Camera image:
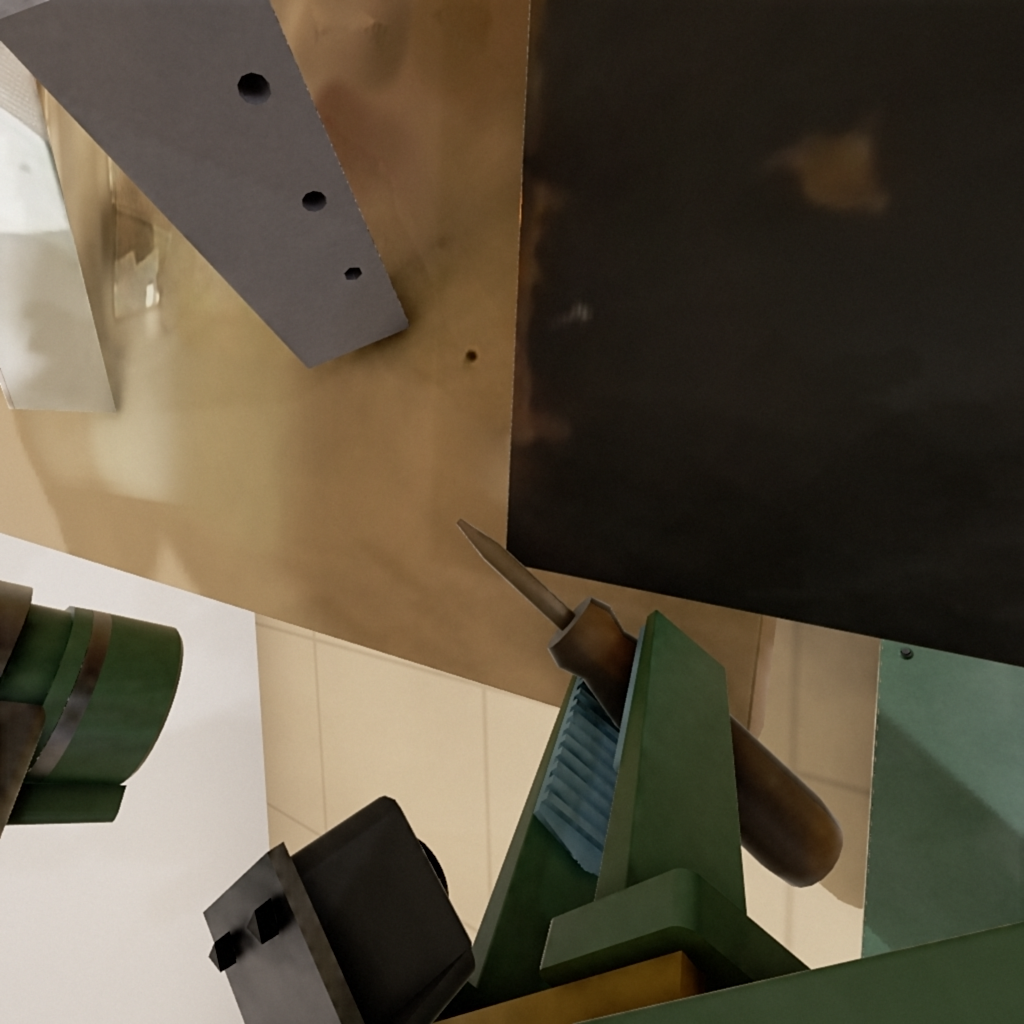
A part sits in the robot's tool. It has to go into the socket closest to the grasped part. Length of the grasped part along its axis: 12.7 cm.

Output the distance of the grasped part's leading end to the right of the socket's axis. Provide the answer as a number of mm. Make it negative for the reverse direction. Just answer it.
2.8

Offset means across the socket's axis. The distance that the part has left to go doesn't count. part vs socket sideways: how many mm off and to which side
2.8 mm, right

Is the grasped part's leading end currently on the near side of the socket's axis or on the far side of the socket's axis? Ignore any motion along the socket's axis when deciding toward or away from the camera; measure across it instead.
far side

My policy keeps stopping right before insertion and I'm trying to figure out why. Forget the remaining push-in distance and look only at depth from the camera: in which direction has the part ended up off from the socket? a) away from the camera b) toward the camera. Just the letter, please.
a

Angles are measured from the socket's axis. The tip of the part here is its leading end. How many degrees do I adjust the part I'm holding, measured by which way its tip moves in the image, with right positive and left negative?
24°

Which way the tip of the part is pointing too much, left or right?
It points too much to the left.

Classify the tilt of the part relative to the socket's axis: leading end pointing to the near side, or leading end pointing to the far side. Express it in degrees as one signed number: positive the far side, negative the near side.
-3

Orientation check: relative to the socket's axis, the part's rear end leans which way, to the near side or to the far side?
far side
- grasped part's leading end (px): (458, 520)
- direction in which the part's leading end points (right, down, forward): [-0.74, -0.67, 0.06]
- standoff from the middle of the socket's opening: 102.5 mm
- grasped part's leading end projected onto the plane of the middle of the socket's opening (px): (330, 215)
